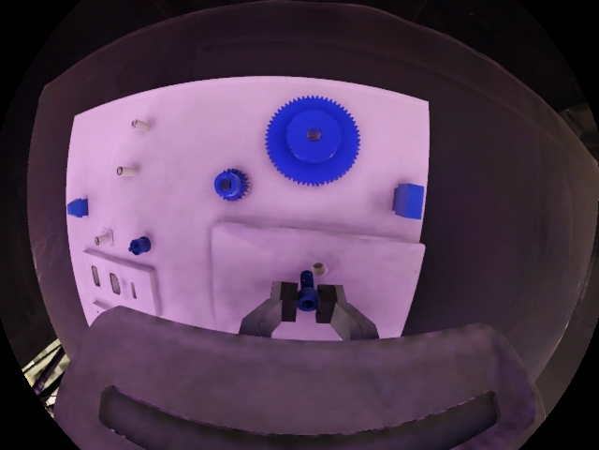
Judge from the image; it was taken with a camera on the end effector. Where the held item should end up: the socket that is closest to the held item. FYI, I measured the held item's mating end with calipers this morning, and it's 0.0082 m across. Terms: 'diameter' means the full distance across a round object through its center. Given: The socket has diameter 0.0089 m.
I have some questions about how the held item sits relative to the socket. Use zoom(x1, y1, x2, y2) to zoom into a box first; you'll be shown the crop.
zoom(260, 200, 360, 300)
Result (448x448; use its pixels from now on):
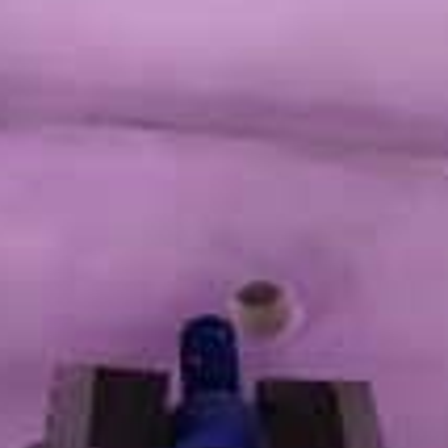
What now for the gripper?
Swing the held item's back end 16 degrees closer to the camera, pivoting on its leading end. Shift the held item 8.3 mm right and 2.6 mm closer to the camera. Then slide it straight in.
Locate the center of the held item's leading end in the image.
[207, 334]
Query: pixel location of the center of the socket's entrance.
[262, 310]
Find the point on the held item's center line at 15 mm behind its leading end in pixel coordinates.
[209, 402]
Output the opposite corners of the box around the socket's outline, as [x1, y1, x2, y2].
[231, 281, 292, 338]
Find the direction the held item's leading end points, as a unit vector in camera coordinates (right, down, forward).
[0.01, -0.41, 0.91]
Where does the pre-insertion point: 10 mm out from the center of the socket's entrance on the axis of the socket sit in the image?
[266, 335]
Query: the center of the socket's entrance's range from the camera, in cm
14.3 cm
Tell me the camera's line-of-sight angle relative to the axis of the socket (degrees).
21
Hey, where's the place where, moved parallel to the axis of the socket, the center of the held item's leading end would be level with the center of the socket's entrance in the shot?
[207, 331]
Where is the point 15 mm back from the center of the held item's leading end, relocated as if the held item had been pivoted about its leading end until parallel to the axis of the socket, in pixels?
[208, 376]
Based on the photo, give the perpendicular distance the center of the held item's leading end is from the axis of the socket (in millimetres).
8.7
